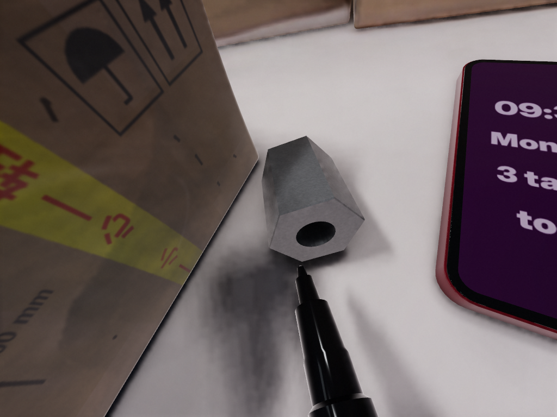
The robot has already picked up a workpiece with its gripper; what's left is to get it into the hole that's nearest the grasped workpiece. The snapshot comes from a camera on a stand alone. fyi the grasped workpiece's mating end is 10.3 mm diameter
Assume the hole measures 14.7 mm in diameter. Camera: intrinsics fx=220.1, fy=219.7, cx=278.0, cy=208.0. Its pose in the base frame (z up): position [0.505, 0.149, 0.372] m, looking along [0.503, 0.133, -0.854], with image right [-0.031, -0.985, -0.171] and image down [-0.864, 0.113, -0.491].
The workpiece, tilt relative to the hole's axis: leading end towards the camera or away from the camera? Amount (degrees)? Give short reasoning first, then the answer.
If it were straight, the workpiece would be seen about 60° from end-on
It's seen about 56° from end-on
Its rear end leans 60 - 56 = 4° towards the camera, so its leading end points away from the camera
=> away, 4°

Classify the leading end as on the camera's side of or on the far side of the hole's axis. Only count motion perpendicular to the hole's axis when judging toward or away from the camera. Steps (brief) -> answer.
Leading end at (299, 265), hole at (315, 234)
Gap along the axis ≈ 10.0 mm
Pushed straight in, it lands at (294, 242)
Its miss has a component of 1.8 px away from the camera
Scale that way ≈ 1.59 px/mm
Offset = 1.8 / 1.59 = 1.1 mm
=> far side

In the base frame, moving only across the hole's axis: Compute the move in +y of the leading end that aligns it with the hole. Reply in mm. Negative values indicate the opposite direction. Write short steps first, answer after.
Move right ≈ 8.2 mm, along [0.15, -0.99, 0.03]
Move away from the camera ≈ -1.2 mm, along [-0.23, -0.06, -0.97]
y: 8.2 × -0.99 + -1.2 × -0.06 = -8.0 mm
=> -8.0

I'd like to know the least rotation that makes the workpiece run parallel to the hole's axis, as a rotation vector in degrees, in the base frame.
[0, -5, -3]

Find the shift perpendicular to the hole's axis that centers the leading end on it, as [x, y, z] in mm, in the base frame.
[1.5, -8.0, 1.4]

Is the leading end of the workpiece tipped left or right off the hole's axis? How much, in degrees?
left, 3°

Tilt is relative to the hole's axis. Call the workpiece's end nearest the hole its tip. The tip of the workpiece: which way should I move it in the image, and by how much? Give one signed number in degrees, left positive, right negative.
-3°

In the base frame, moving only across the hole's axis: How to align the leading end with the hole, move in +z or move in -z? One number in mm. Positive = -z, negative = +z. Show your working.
Move right ≈ 8.2 mm, along [0.15, -0.99, 0.03]
Move away from the camera ≈ -1.2 mm, along [-0.23, -0.06, -0.97]
z: 8.2 × 0.03 + -1.2 × -0.97 = 1.4 mm
=> -1.4

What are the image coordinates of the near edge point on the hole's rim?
(313, 222)

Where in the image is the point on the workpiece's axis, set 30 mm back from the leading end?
(329, 368)

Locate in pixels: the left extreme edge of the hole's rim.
(296, 239)

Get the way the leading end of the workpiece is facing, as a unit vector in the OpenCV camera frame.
[-0.16, -0.63, 0.76]

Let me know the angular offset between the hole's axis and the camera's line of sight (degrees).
54°

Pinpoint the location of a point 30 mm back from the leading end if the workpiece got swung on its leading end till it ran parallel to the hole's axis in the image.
(323, 372)
